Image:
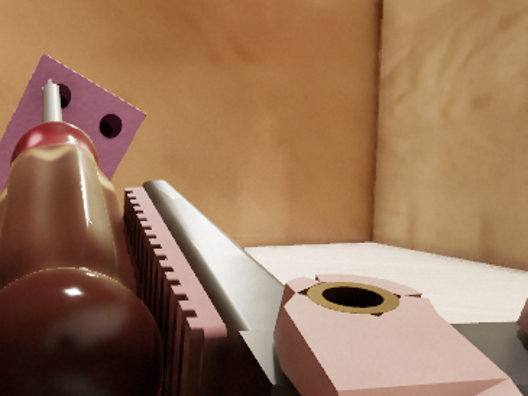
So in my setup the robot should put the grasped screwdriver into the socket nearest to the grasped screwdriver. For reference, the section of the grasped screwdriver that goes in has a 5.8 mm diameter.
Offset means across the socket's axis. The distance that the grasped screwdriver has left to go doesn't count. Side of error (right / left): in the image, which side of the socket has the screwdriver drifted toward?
Left
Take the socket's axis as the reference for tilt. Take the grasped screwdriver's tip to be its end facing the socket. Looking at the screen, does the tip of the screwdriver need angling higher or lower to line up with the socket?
Lower
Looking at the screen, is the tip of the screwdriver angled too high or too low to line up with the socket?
Too high
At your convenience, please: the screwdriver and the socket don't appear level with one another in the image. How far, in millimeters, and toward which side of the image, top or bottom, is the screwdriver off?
Toward the top, 2 mm
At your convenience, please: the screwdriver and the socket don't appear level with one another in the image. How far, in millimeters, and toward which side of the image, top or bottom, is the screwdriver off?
Toward the top, 2 mm
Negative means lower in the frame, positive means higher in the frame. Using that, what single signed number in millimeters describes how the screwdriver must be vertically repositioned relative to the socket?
-2 mm
